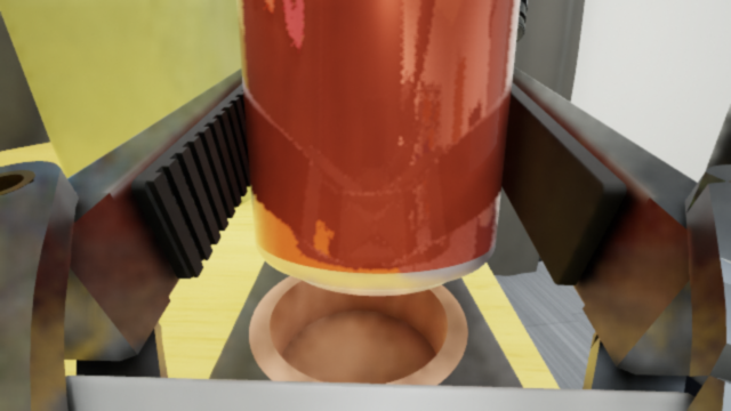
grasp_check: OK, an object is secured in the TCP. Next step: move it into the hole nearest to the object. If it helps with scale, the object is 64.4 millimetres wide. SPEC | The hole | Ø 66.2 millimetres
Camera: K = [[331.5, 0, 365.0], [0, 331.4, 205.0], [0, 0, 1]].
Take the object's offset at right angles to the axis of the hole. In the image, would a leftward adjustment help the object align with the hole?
Yes

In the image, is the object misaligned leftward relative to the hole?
No

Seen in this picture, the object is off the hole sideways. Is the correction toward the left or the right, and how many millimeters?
Toward the left, 4.7 mm

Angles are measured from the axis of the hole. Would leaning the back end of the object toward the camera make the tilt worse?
No

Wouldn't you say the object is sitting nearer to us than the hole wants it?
Yes

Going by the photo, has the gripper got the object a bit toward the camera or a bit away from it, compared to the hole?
A bit toward the camera, 19.9 mm.
